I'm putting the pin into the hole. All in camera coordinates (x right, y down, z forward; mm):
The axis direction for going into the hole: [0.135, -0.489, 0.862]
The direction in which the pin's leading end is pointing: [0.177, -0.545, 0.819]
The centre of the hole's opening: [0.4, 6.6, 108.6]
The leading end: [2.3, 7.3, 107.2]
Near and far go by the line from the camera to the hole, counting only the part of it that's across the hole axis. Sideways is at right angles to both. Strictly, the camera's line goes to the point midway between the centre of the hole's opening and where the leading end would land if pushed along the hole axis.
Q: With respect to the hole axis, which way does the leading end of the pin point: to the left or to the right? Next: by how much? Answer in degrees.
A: Right, 2 deg

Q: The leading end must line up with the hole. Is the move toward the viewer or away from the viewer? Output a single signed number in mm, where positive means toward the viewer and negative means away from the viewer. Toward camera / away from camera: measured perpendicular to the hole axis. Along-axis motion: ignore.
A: 0

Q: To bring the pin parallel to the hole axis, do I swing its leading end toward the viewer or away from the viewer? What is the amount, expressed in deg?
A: Away, 4 deg

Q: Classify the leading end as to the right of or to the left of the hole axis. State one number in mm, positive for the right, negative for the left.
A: 2
